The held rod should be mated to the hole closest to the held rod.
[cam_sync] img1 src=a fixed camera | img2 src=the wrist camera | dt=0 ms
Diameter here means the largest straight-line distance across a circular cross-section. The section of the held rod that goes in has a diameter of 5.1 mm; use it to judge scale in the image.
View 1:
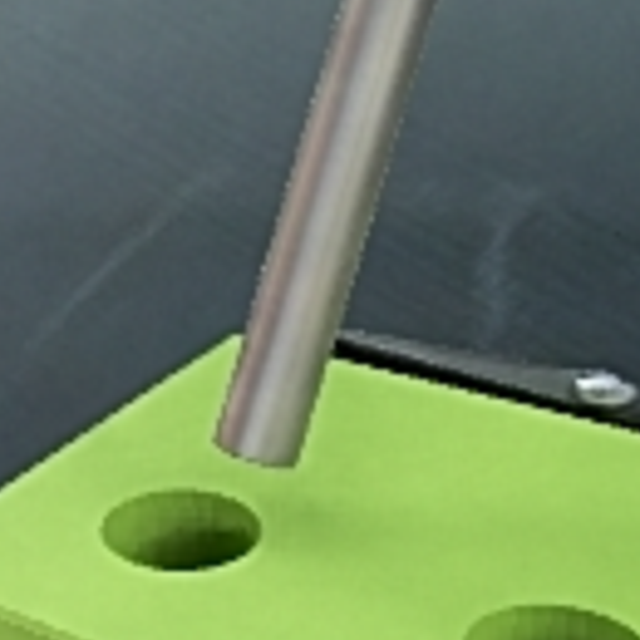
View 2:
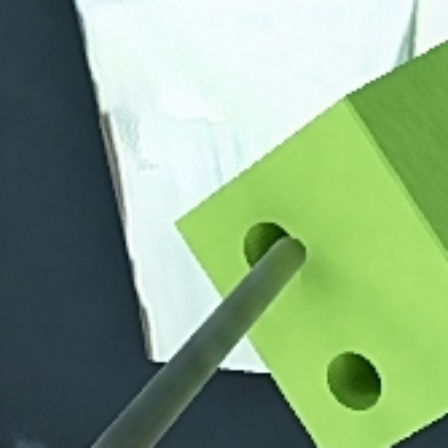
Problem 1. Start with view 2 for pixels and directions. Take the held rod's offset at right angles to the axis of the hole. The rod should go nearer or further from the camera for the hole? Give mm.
Further, 5.1 mm.
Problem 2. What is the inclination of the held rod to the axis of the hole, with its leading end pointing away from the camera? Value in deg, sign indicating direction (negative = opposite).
+23
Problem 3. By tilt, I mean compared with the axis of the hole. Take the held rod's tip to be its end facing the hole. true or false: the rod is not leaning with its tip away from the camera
false
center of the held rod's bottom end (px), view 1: (254, 454)
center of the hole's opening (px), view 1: (180, 528)
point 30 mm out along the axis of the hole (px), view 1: (160, 17)
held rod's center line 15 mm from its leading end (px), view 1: (329, 205)
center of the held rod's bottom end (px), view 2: (289, 254)
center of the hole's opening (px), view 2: (270, 252)
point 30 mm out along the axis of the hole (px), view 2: (152, 322)
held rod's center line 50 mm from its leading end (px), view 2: (222, 333)
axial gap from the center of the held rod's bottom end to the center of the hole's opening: 3.0 mm
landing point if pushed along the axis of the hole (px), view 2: (300, 247)
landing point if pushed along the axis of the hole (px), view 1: (255, 500)
